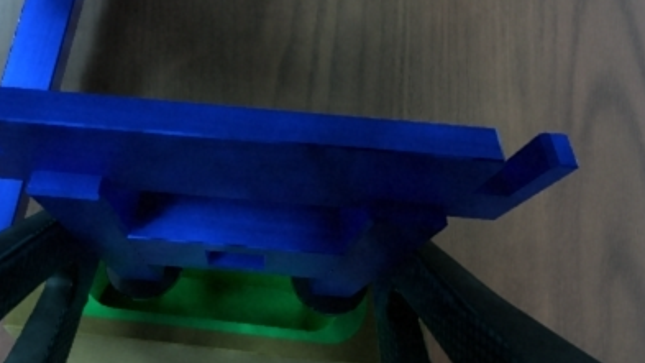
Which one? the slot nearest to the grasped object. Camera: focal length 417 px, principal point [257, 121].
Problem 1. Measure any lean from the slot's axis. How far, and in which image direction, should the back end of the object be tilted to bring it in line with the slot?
5° to the right

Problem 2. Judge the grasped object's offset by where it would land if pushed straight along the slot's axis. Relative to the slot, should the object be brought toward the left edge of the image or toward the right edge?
It should be brought toward the left edge.

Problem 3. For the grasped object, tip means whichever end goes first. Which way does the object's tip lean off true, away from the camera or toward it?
Away

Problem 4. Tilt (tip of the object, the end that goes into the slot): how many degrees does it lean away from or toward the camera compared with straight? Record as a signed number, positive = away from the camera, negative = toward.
12°
